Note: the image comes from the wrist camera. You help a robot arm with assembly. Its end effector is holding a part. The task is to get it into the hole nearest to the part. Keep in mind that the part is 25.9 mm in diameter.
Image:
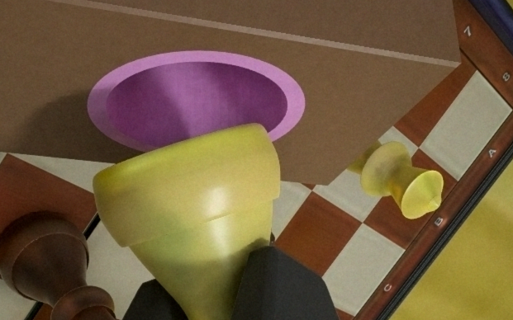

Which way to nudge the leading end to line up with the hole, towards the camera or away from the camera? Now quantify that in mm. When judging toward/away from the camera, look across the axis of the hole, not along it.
4 mm away
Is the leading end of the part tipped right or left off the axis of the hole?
Left
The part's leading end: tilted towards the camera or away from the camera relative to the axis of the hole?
Towards
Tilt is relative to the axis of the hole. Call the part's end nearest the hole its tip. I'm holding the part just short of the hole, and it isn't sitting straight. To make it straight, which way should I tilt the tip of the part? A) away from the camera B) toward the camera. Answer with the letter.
A
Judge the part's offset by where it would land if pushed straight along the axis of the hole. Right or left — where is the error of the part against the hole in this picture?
Left
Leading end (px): (177, 149)
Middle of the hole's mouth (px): (197, 110)
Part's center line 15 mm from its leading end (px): (210, 252)
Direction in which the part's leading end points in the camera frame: [-0.31, -0.95, -0.07]
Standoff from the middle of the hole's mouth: 8 mm
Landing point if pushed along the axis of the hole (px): (176, 96)
